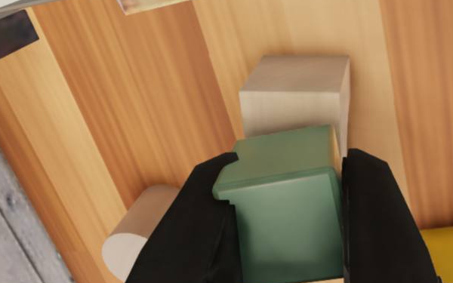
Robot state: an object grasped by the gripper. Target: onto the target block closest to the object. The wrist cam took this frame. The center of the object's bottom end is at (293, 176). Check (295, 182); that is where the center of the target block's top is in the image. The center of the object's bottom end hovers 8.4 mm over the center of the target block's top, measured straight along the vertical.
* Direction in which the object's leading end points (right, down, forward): [0.08, -0.33, 0.94]
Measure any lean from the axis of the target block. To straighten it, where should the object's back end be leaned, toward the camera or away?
It should be leaned away from the camera.
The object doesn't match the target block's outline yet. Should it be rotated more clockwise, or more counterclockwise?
It should be rotated more clockwise.
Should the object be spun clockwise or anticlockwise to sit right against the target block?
clockwise
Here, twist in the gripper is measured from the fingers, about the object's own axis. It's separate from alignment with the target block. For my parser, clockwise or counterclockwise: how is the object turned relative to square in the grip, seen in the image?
counterclockwise
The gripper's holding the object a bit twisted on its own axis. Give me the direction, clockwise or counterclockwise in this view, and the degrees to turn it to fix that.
Clockwise, 9°
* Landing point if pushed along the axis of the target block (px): (298, 160)
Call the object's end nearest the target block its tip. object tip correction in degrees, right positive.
5
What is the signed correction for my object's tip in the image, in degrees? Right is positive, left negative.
5°
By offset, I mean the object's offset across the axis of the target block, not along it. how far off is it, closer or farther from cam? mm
closer, 8.3 mm
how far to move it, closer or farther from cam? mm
farther, 8.3 mm
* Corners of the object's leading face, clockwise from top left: (233, 139), (333, 121), (350, 212), (256, 226)
